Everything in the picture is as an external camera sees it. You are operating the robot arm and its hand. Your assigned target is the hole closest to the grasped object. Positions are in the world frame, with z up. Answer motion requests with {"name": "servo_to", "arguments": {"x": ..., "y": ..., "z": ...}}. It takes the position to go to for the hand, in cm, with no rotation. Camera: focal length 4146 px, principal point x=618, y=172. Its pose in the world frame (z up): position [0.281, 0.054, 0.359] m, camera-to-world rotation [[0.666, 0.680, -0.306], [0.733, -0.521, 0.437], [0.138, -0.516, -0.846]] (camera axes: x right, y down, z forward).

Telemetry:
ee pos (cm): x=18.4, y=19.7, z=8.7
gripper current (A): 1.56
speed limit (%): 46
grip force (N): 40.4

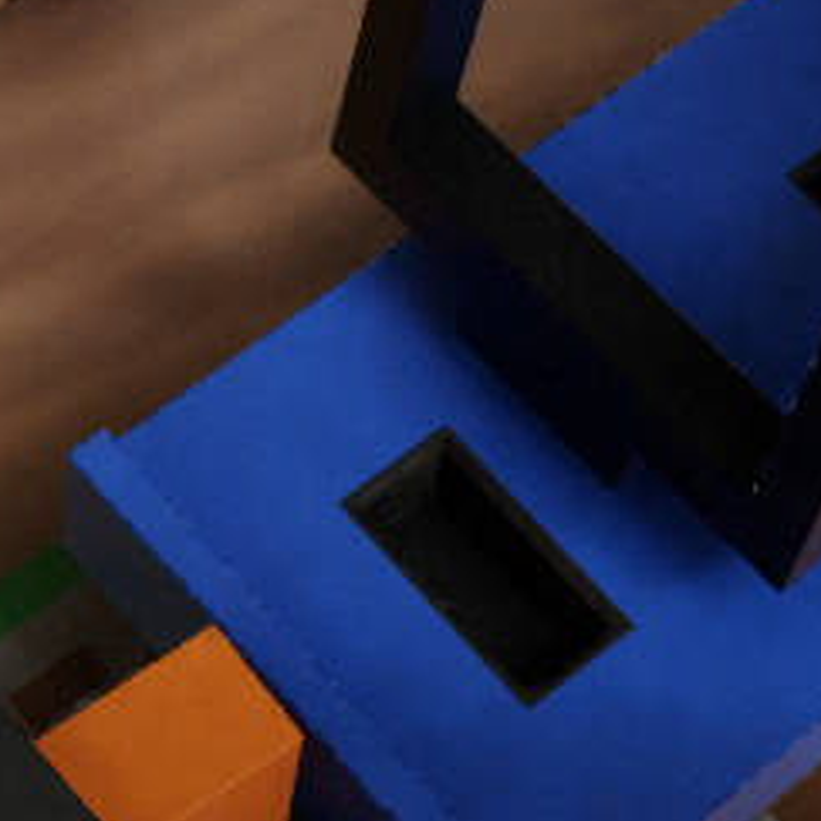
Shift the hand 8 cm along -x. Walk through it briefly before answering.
Now at x=18.4, y=19.7, z=8.7
Move by x=-8.0, y=0.0, z=0.0
x: 18.4 - 8.0 = 10.4
y: 19.7 + 0.0 = 19.7
z: 8.7 + 0.0 = 8.7
Final answer: {"name": "servo_to", "arguments": {"x": 10.4, "y": 19.7, "z": 8.7}}
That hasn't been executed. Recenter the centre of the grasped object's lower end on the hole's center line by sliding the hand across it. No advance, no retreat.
{"name": "servo_to", "arguments": {"x": 19.1, "y": 18.2, "z": 8.7}}
